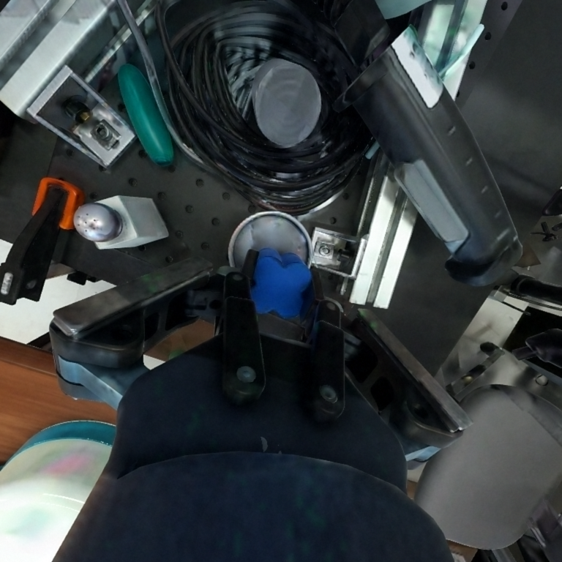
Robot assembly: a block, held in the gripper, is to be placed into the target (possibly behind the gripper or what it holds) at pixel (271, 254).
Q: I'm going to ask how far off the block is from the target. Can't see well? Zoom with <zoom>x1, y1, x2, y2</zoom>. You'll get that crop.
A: <zoom>210, 150, 400, 340</zoom>
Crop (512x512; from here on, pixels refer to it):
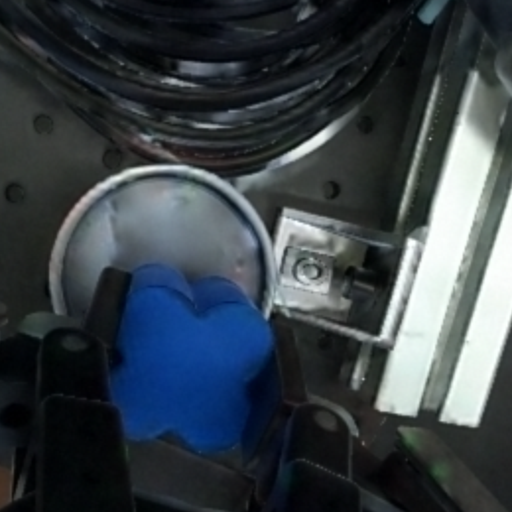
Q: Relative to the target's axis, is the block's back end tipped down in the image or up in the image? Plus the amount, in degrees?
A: Down, 1 degree
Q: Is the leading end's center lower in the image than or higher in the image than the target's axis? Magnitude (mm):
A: Lower, 15 mm
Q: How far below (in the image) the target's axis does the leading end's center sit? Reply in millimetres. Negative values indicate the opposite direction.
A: +15
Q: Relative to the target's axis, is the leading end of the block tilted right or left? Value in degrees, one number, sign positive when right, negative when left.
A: +3
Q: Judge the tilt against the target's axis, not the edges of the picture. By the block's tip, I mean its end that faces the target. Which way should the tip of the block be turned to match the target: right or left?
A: Left
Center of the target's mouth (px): (165, 281)
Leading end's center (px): (177, 332)
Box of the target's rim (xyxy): [62, 176, 264, 378]
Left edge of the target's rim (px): (61, 282)
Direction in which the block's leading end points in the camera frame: [-0.06, -0.26, 0.96]
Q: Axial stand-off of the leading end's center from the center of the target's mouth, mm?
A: Can't tell exactly from nearly end-on: about 0 to 16 mm. A side view would settle it.
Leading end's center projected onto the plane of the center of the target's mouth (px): (176, 331)
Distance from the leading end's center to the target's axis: 15 mm
